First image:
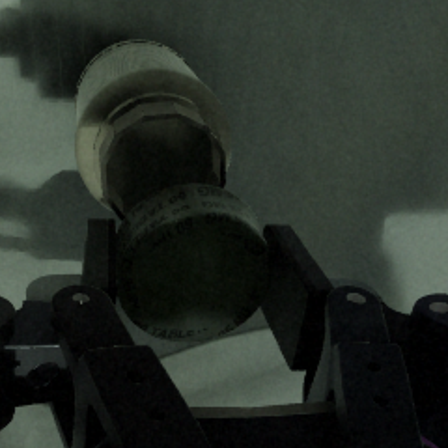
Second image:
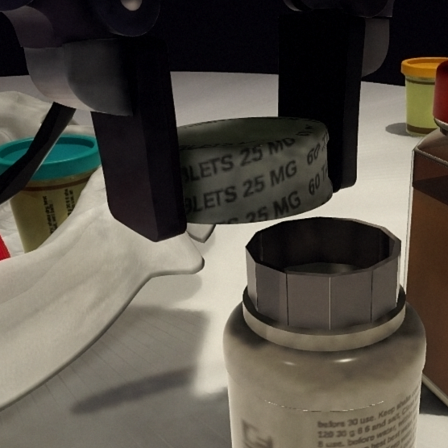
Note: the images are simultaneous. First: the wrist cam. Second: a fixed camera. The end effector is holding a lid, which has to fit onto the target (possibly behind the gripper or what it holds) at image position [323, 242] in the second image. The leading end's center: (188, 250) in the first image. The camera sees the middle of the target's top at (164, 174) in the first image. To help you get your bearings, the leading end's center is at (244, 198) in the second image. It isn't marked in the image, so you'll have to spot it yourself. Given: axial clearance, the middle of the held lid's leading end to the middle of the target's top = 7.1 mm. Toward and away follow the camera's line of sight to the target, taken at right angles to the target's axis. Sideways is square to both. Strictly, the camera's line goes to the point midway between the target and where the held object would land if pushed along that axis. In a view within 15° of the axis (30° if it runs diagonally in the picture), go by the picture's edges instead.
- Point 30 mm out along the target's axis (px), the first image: (181, 223)
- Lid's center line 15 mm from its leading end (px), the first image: (196, 283)
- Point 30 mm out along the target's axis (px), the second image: (323, 101)
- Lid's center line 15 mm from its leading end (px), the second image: (238, 130)
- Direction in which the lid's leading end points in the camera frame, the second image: [0.06, 0.92, 0.38]
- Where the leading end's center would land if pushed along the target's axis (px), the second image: (246, 227)
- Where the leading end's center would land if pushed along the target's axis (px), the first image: (184, 239)
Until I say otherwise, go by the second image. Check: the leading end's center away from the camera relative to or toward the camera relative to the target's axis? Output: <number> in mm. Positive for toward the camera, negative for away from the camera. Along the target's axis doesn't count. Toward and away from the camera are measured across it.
-10
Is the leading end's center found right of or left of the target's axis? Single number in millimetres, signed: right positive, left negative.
-17
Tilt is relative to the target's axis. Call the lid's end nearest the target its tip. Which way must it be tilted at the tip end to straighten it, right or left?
left
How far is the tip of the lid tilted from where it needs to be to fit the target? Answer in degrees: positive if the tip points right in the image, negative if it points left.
+3°
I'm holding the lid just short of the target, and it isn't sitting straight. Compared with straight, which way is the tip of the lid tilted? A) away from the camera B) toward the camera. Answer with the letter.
B
